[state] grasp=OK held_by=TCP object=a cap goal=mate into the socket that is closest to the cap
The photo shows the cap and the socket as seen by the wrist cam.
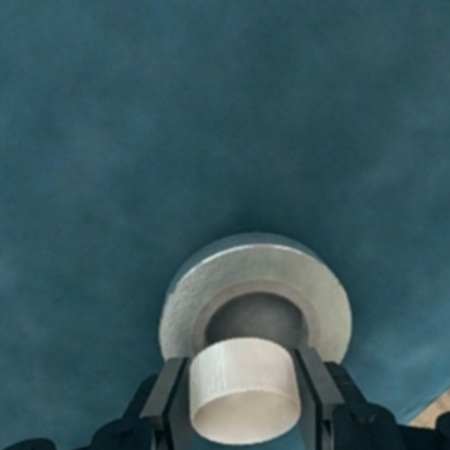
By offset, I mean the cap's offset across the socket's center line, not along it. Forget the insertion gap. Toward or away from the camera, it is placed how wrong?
Too far away from the camera

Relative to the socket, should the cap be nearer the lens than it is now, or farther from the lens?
Nearer

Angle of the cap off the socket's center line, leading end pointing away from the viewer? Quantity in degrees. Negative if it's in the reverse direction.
-18
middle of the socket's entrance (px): (256, 340)
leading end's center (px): (241, 371)
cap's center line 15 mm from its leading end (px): (245, 413)
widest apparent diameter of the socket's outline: 106 px
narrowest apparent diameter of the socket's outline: 90 px
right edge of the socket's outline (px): (308, 330)
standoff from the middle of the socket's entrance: 13.7 mm
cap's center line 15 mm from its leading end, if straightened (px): (245, 402)
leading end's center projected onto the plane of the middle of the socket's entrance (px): (237, 348)
